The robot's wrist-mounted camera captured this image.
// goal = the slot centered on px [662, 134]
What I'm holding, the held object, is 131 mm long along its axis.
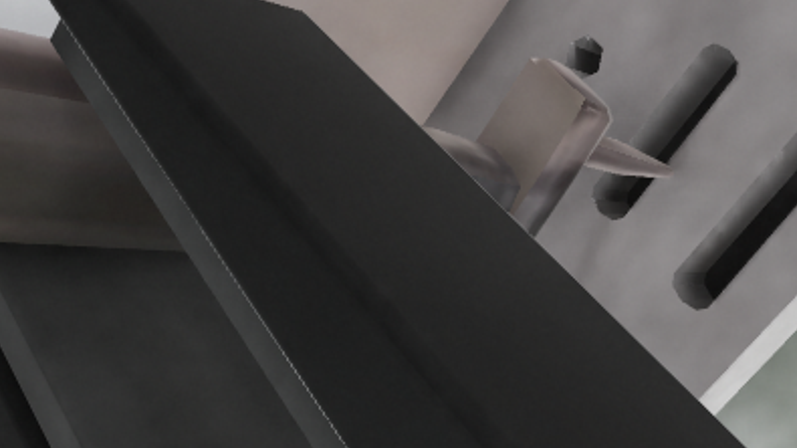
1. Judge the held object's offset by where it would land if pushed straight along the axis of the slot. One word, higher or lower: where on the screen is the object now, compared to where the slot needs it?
lower
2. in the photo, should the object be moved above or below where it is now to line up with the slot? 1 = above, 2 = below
1
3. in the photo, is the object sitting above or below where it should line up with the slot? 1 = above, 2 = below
2
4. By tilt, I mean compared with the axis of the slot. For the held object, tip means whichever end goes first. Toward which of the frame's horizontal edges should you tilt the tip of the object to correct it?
Toward the top edge
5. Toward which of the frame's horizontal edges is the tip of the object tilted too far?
Toward the bottom edge
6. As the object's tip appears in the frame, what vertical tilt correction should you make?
Tip tilted up
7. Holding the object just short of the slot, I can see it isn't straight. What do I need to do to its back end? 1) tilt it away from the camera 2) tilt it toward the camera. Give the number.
2
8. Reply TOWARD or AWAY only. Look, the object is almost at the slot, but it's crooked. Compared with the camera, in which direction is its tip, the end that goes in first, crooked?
TOWARD
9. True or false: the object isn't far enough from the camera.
False
